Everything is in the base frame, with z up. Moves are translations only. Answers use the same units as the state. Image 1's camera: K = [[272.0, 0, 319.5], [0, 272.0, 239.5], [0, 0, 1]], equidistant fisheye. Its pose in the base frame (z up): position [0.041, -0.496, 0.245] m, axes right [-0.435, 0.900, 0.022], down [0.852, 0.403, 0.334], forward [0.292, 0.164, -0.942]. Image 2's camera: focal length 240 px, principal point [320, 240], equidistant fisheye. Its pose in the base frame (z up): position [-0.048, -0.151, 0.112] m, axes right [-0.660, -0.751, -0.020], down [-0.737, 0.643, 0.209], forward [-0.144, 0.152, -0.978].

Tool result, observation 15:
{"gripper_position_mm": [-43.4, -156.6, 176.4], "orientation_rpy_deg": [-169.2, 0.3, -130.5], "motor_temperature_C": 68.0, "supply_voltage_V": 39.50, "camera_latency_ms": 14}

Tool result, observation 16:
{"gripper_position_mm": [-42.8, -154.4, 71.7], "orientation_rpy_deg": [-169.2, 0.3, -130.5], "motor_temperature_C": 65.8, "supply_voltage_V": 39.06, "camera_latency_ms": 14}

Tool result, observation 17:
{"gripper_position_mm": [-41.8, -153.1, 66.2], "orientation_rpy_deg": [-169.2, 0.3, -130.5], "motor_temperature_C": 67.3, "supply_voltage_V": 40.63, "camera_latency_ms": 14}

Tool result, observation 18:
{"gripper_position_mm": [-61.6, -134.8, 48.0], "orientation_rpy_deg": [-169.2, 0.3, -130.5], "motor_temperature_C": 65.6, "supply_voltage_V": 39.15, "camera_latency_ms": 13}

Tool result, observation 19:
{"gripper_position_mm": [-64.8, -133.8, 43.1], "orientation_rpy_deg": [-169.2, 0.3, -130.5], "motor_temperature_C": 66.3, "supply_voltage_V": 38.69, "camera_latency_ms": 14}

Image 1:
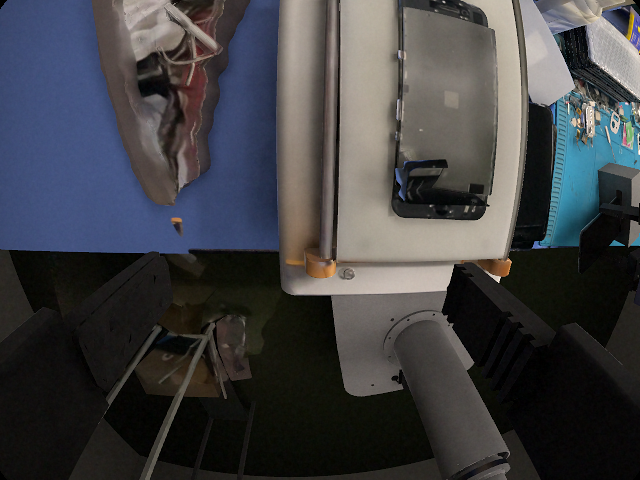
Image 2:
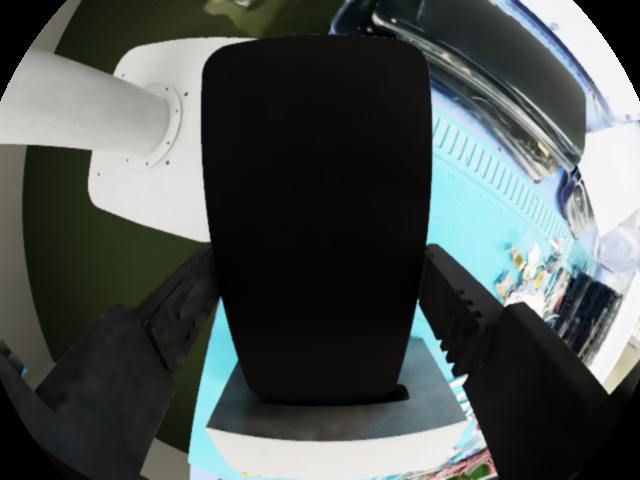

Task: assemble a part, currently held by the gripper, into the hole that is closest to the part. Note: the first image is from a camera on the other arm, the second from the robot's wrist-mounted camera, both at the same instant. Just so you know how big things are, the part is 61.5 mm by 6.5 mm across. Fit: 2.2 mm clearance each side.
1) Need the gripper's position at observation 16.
[-42.8, -154.4, 71.7]
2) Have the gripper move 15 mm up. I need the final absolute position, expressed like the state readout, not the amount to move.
[-64.8, -133.8, 58.1]
